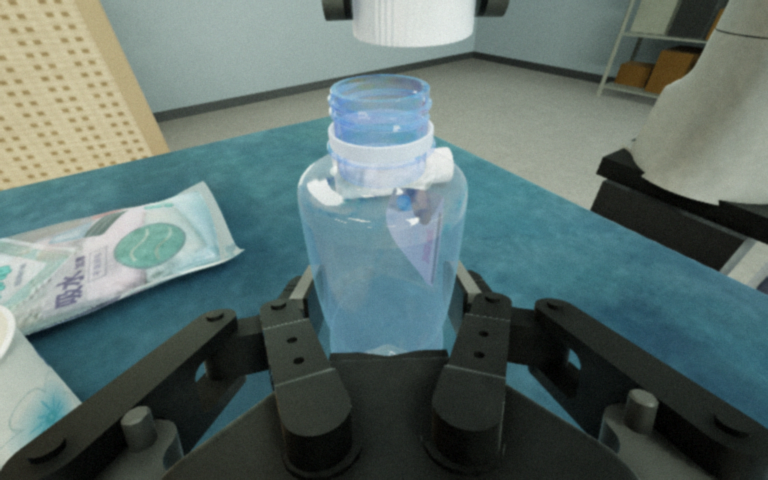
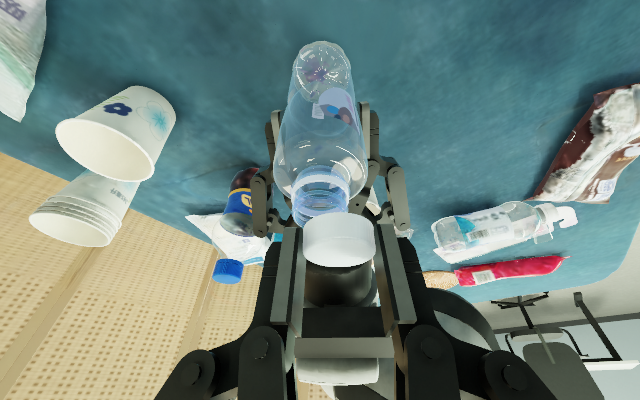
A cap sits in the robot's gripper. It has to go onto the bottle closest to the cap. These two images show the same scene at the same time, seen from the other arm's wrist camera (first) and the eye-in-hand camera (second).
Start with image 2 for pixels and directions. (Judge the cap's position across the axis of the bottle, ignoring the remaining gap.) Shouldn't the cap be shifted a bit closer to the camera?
No
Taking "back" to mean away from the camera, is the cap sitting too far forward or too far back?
too far forward
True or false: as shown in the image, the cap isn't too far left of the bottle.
True
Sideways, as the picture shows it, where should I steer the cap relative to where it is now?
Further left
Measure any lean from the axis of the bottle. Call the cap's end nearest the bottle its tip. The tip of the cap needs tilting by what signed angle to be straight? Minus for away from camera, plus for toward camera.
-5°
